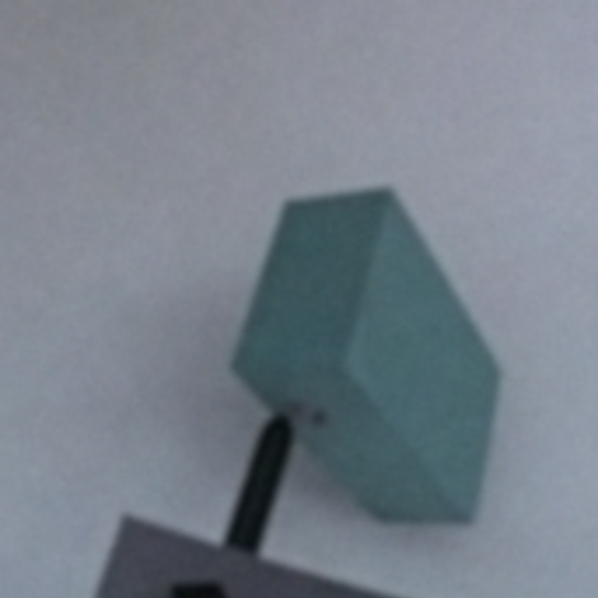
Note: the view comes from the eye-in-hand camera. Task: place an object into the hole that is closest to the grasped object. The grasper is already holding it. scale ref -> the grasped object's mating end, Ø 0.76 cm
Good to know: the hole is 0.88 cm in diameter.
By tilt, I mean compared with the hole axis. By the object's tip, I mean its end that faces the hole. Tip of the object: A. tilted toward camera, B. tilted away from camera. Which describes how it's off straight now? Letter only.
B
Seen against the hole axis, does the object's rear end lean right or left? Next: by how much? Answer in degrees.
left, 1°
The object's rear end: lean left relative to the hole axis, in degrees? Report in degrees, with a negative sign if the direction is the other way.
1
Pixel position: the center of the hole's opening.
(305, 414)
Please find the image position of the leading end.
(283, 416)
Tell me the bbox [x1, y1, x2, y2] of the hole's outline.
[284, 403, 326, 424]
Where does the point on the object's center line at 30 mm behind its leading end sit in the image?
(243, 540)
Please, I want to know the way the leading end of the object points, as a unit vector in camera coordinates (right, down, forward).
[0.23, -0.71, 0.67]
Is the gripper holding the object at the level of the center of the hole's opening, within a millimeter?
yes
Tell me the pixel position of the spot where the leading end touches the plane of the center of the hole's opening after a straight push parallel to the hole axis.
(283, 413)
